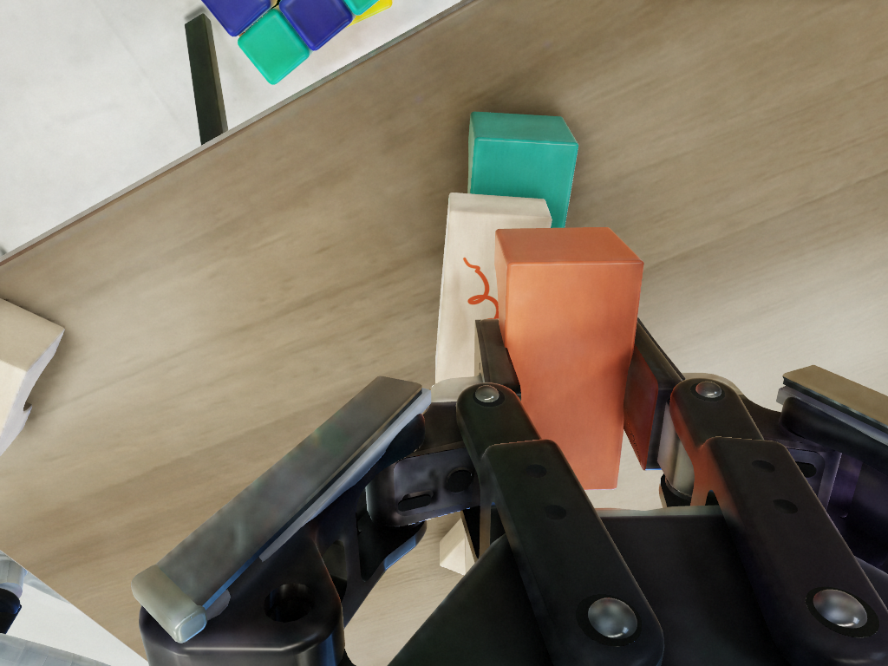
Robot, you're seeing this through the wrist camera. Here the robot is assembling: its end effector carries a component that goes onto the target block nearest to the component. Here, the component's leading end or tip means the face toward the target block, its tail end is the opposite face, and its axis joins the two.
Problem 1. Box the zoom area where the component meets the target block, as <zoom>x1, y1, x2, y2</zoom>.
<zoom>380, 80, 830, 530</zoom>
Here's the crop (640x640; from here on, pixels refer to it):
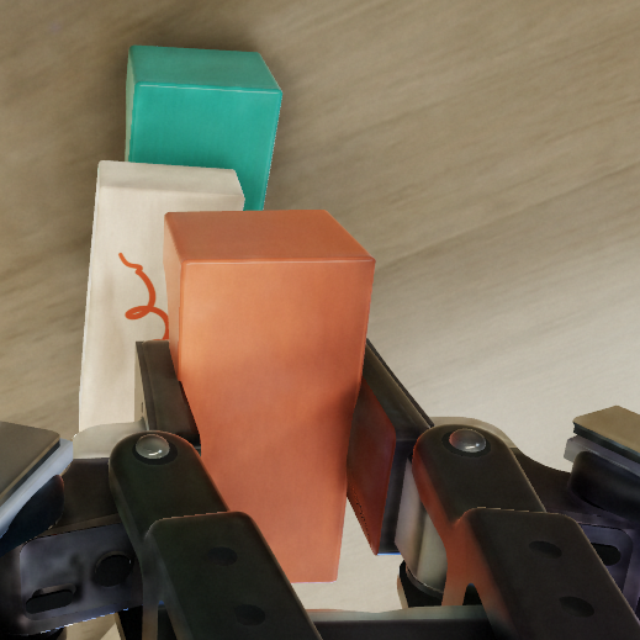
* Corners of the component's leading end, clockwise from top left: [163, 210], [328, 208], [300, 494], [156, 497]
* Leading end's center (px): [236, 362]

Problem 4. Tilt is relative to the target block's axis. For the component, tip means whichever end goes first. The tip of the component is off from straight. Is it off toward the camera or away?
away
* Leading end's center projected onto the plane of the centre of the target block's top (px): [225, 315]

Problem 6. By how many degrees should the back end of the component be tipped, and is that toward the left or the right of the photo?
3°, toward the left.

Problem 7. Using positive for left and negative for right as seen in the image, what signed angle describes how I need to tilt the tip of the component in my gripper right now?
-3°
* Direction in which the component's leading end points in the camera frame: [-0.02, -0.40, 0.92]
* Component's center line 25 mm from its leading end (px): [261, 421]
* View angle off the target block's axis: 31°
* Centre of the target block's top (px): [155, 326]

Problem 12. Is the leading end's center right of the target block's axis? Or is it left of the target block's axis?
Right

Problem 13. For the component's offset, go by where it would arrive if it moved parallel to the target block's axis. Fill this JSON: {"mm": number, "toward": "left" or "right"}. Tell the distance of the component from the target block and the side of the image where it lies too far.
{"mm": 14.7, "toward": "right"}
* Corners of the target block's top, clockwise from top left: [97, 185], [247, 196], [203, 443], [76, 436]
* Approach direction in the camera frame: [0.00, -0.54, 0.84]
